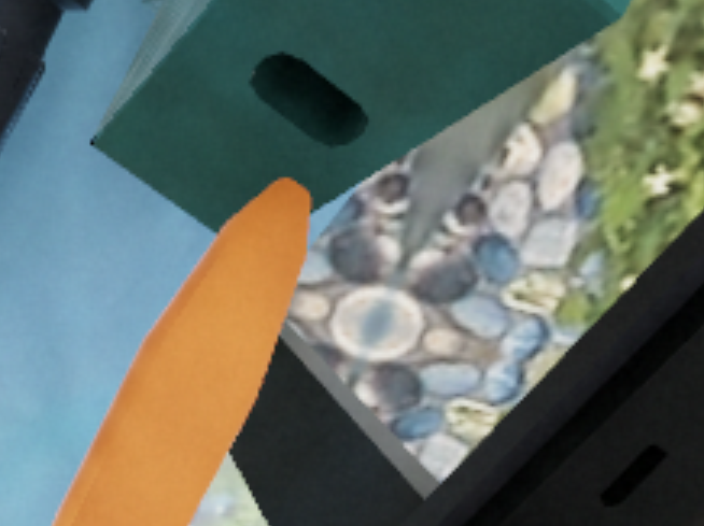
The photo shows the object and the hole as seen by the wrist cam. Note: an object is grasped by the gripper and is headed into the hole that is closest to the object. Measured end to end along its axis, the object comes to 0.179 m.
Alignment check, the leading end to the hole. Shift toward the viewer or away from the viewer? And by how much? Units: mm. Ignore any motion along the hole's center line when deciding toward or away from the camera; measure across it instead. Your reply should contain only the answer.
toward, 7 mm
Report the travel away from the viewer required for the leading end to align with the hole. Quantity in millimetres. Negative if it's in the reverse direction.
-7
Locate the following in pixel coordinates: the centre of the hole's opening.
(308, 101)
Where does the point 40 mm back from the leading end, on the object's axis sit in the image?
(157, 452)
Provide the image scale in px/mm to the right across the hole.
7.8
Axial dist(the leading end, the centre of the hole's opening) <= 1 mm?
no
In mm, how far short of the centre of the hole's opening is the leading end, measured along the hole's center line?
7 mm
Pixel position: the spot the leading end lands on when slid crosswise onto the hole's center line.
(282, 152)
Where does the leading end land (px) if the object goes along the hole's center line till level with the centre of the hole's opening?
(315, 144)
